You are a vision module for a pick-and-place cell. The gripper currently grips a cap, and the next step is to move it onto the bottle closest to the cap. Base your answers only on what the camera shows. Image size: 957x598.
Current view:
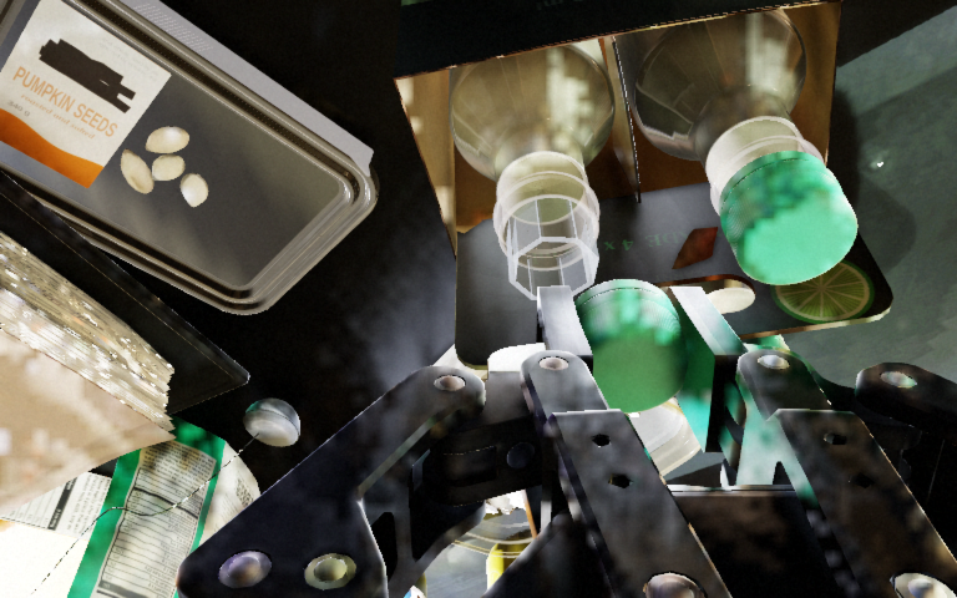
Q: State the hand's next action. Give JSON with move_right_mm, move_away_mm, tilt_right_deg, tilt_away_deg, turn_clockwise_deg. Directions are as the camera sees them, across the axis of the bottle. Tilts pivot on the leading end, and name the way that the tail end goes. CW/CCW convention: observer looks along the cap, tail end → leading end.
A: {"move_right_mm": -12.4, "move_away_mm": -14.2, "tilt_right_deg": -1, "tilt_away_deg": 8, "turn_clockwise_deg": 0}
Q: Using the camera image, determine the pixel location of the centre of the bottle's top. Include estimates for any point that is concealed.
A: (553,270)
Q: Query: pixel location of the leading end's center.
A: (619,322)
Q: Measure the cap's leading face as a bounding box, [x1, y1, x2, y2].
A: [564, 278, 673, 362]
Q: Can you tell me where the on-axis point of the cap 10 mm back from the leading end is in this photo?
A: (626,351)
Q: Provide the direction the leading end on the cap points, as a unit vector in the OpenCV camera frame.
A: [0.00, -0.61, 0.79]
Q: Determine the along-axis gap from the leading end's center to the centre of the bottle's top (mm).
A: 6.1 mm
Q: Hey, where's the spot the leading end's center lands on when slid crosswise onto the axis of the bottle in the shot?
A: (556,289)
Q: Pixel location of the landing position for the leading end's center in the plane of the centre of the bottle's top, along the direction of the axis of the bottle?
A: (615,303)
